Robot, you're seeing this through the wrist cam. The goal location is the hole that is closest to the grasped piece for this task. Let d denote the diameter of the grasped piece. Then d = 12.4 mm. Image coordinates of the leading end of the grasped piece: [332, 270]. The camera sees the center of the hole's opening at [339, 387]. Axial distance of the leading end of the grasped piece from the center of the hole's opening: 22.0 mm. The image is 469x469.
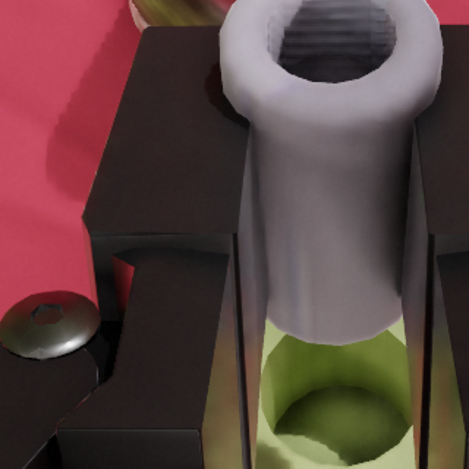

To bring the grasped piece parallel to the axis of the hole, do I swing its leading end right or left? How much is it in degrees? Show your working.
Leading end at [332, 270]
20 mm back along its center line: [330, 86]
If it were straight, that would be at [326, 90]
The difference has a component of 4.8 px right
At about 17.42 px/mm, that's 4.8 / 17.42 = 0.3 mm
Its back end leans asin(0.3 / 20) = 1° that way, so its leading end points left
Answer: Right, 1°
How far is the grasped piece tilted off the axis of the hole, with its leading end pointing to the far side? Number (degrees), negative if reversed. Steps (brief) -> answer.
If it were straight, the grasped piece would be seen about 31° from end-on
It's seen about 31° from end-on
Its back end leans 31 - 31 = 0°
Answer: 0
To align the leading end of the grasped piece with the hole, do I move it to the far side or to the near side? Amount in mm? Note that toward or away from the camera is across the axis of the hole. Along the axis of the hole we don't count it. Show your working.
Leading end at [332, 270], hole at [339, 387]
Gap along the axis ≈ 22.0 mm
Pushed straight in, it lands at [338, 408]
Its miss has a component of 20.3 px to the near side
Scale that way ≈ 11.35 px/mm
Offset = 20.3 / 11.35 = 1.8 mm
Answer: Far side, 1.8 mm
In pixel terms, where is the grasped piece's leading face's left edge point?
[243, 272]
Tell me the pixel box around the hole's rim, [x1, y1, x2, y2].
[259, 315, 420, 466]
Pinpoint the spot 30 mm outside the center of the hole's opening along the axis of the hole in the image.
[332, 182]
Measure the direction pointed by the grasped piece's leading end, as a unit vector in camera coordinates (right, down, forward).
[0.03, 0.66, 0.75]
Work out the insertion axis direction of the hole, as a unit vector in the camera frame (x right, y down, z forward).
[0.04, 0.65, 0.76]
